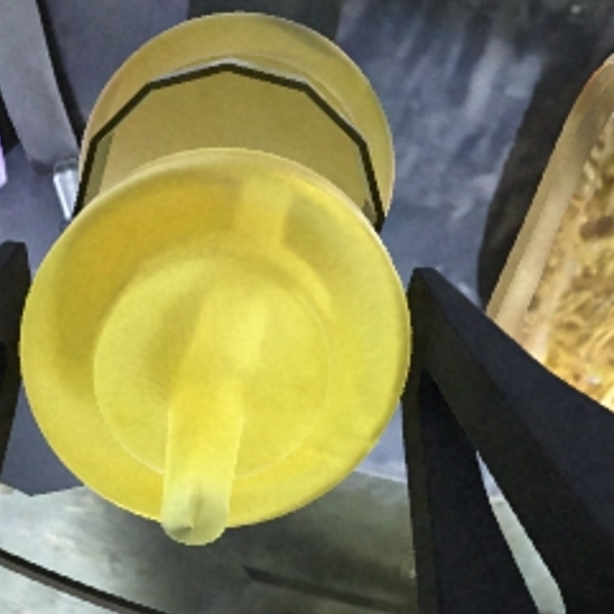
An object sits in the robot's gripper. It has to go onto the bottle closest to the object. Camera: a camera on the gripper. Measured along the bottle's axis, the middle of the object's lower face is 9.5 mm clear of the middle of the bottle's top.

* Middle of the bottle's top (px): [228, 219]
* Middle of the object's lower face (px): [217, 326]
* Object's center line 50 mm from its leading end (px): [197, 503]
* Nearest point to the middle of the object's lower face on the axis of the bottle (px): [225, 236]
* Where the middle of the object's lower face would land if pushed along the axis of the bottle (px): [220, 303]

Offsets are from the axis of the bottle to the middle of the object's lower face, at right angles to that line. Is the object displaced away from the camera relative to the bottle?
Yes

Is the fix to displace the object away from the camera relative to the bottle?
No

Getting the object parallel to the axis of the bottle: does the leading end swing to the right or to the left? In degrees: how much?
Right, 1°

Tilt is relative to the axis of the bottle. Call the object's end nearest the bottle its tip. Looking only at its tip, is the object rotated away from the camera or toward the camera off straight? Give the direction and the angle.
Away from the camera, 4°

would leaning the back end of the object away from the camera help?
yes
